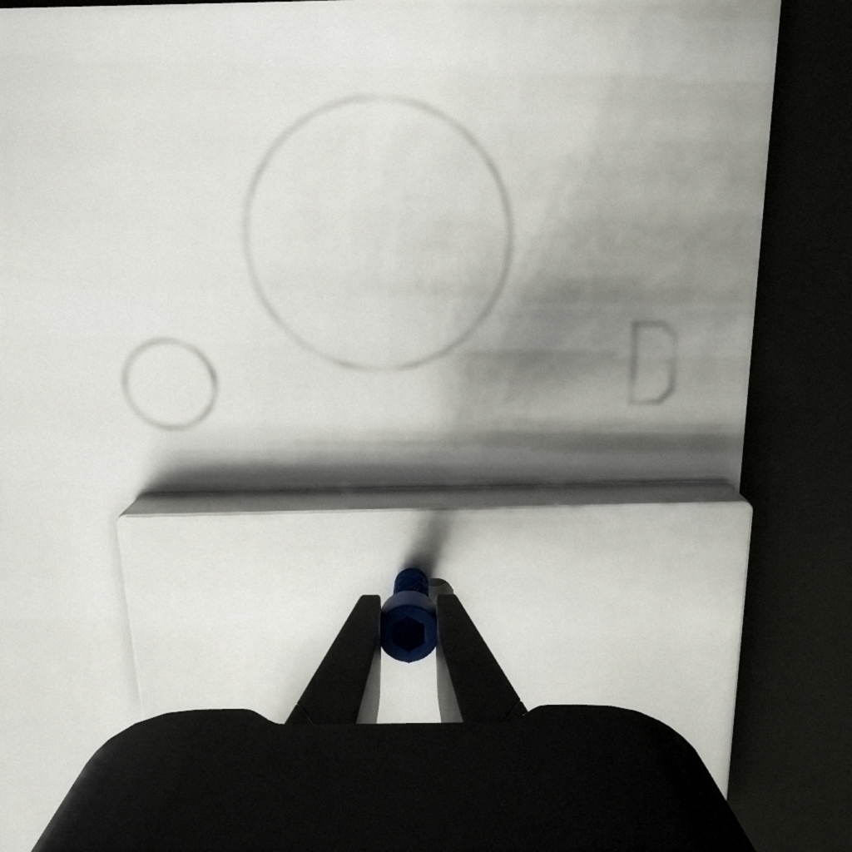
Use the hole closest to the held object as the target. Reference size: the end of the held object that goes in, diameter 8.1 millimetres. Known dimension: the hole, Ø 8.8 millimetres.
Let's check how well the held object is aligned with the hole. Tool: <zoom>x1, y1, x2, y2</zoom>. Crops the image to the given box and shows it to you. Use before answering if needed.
<zoom>350, 540, 520, 710</zoom>
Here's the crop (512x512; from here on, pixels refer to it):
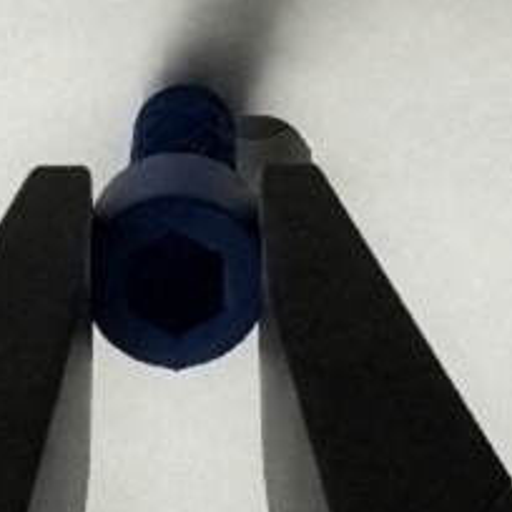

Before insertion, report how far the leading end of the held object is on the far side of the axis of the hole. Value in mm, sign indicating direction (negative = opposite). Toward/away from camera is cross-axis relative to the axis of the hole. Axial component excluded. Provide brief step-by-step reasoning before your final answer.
Leading end at [184, 130], hole at [256, 168]
Gap along the axis ≈ 0.6 mm
Pushed straight in, it lands at [184, 127]
Its miss has a component of 40.3 px closer to the camera
Scale that way ≈ 11.44 px/mm
Offset = 40.3 / 11.44 = 3.5 mm
=> -3.5

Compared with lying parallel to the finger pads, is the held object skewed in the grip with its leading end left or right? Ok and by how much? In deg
Right, 2 deg

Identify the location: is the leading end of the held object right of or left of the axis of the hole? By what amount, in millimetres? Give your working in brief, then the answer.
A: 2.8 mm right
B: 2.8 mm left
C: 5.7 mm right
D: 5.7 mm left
Leading end at [184, 130], hole at [256, 168]
Gap along the axis ≈ 0.6 mm
Pushed straight in, it lands at [184, 127]
Its miss has a component of 71.6 px left
Scale that way ≈ 12.52 px/mm
Offset = 71.6 / 12.52 = 5.7 mm
=> D

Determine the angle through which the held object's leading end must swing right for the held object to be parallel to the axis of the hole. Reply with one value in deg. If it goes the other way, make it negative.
0

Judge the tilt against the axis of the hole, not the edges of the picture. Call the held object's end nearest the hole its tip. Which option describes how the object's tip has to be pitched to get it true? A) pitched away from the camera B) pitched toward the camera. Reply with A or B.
B

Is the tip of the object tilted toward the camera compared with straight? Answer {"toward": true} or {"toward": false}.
{"toward": false}
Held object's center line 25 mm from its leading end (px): [175, 263]
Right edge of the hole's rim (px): [313, 168]
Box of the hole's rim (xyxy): [200, 116, 312, 218]
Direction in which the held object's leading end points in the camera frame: [0.01, -0.17, 0.99]
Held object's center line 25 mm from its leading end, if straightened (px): [179, 293]
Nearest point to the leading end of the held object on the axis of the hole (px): [256, 171]
